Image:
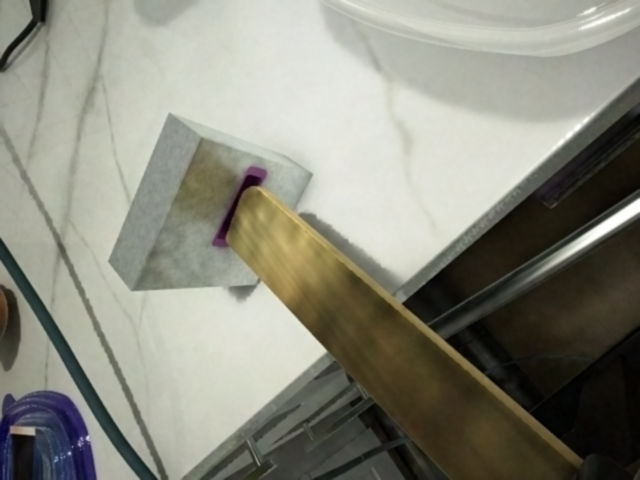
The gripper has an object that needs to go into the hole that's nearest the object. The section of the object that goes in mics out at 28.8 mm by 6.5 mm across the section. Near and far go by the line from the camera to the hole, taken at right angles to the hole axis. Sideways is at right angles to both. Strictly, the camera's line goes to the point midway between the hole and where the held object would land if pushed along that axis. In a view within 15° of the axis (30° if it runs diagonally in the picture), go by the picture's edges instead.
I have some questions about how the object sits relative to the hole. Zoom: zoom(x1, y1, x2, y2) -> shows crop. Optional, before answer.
zoom(160, 100, 440, 380)
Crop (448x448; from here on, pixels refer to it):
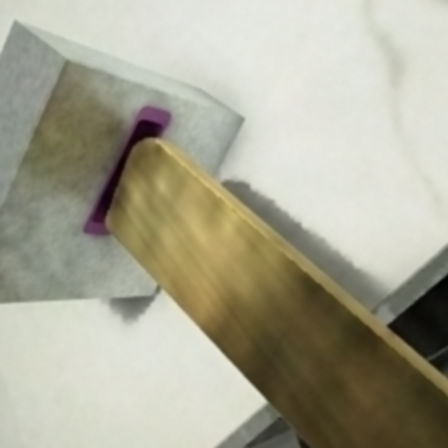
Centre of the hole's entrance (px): (127, 173)
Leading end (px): (129, 175)
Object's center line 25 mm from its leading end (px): (172, 219)
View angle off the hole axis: 49 deg
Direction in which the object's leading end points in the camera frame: [-0.55, -0.47, 0.69]
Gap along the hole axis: 3.1 mm
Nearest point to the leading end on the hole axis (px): (134, 179)
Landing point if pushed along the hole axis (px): (122, 169)
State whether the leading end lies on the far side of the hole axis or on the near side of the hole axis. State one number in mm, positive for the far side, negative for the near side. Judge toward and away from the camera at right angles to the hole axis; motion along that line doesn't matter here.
-2.4
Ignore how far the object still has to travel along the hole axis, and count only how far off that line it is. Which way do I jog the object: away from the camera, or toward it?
away
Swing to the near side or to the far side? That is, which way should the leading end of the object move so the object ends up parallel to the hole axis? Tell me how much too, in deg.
Near side, 15 deg
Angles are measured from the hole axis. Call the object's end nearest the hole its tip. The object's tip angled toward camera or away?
away
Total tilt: 15 deg
